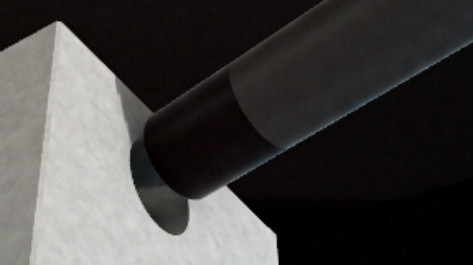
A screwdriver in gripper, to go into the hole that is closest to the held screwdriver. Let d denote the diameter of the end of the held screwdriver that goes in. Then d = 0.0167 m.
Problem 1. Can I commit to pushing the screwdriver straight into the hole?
No. Tilt the screwdriver's tail end 7.0° down in the image and 3.2° farther from the camera, pivoting on its leading end. Shift the screwdriver 3.3 mm down in the image and 3.1 mm closer to the camera. Then push it straight in.
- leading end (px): (173, 159)
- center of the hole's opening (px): (160, 185)
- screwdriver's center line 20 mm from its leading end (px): (266, 101)
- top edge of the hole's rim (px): (139, 138)
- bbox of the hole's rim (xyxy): [129, 137, 189, 235]
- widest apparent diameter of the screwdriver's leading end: 98 px
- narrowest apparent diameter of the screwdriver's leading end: 46 px
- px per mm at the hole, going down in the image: 6.0
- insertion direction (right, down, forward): [-0.78, 0.40, 0.48]
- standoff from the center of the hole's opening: 2.8 mm
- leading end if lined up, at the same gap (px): (173, 179)
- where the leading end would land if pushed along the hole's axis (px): (159, 165)
